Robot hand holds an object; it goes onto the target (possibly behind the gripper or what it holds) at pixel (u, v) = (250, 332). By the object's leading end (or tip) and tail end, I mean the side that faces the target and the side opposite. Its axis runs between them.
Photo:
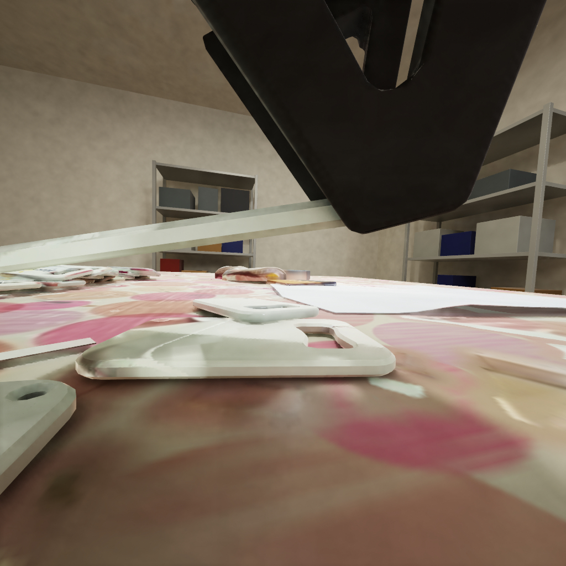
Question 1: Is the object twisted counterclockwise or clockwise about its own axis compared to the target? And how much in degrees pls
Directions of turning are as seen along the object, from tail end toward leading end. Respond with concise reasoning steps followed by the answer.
Across its leading end, its midline runs from (80, 260) to (393, 217)
Matched to the target, that would run from (60, 263) to (382, 219)
So it's rolled about 8° clockwise
Answer: 8° clockwise

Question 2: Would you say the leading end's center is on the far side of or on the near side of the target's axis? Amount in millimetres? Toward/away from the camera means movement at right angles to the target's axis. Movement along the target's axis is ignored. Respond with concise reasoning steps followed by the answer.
Leading end at (229, 240), target at (250, 332)
Gap along the axis ≈ 29.4 mm
Pushed straight on, it lands at (227, 350)
Its miss has a component of 16.4 px to the near side
Scale that way ≈ 1.03 px/mm
Offset = 16.4 / 1.03 = 15.9 mm
Answer: 15.9 mm to the near side

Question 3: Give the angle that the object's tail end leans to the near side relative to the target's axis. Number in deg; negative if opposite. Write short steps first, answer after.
Leading end at (229, 240)
10 mm back along its center line: (222, 200)
If it were straight, that would be at (230, 201)
The difference has a component of 1.5 px to the near side
At about 1.16 px/mm, that's 1.5 / 1.16 = 1.3 mm
Its tail end leans asin(1.3 / 10) = 7° that way, so its leading end points to the far side
Answer: 7

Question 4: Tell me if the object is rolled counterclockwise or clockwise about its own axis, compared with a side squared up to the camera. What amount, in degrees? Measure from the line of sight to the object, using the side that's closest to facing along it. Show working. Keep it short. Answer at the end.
Across its leading end, its midline runs from (80, 260) to (393, 217)
Square to the camera, that would run from (41, 266) to (371, 220)
So it's rolled about 16° clockwise
Answer: 16° clockwise

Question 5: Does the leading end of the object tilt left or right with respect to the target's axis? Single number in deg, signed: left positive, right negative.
-11

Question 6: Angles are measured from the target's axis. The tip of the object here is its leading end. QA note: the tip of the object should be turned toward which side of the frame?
Left

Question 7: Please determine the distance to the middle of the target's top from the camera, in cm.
8.1 cm

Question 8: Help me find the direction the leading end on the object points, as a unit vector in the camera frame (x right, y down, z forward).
[0.13, 0.97, 0.22]

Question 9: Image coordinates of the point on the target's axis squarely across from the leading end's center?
(252, 247)
